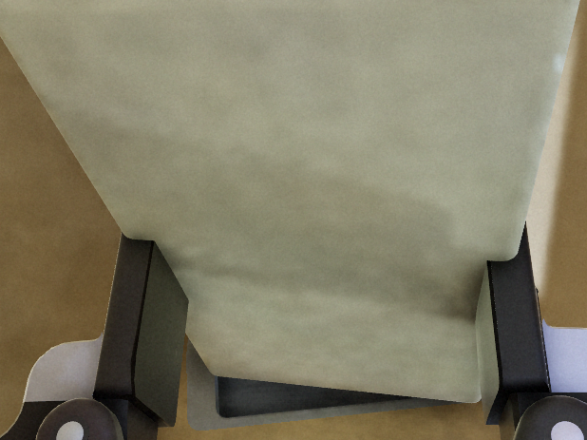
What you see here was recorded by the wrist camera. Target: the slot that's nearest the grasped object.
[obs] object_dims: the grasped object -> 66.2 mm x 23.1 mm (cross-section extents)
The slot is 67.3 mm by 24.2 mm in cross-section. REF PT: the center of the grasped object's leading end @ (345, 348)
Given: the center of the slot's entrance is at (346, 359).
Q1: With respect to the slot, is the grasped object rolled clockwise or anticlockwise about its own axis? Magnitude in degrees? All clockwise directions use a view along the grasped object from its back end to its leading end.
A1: clockwise, 15°

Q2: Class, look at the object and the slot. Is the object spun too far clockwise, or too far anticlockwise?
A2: clockwise

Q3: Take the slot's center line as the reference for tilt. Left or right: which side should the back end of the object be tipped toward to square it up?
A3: Right

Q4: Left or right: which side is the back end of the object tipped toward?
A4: Left

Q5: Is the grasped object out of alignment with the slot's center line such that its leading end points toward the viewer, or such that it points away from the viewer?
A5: away

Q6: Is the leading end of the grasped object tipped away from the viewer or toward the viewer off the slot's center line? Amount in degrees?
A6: away, 2°

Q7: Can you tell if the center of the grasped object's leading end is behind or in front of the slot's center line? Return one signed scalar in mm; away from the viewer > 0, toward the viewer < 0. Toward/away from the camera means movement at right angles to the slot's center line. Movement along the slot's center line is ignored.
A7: 0

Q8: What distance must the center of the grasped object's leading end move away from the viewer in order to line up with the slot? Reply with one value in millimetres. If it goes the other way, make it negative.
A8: 0

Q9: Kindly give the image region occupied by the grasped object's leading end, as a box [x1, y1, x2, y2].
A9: [210, 297, 482, 406]

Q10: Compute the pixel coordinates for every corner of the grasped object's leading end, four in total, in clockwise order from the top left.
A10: (229, 297), (482, 318), (481, 406), (210, 377)

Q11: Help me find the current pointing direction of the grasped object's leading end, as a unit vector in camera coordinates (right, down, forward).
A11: [0.13, 0.55, 0.82]

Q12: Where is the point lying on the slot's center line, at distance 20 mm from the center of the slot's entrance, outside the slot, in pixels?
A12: (351, 323)

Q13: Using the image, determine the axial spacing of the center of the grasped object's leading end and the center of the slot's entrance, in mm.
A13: 6 mm

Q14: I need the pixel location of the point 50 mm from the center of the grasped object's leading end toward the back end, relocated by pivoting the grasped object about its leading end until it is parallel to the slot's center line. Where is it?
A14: (361, 234)

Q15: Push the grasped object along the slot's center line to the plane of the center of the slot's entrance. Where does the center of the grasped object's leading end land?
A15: (344, 358)

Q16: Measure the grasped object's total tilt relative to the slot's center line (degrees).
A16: 8°
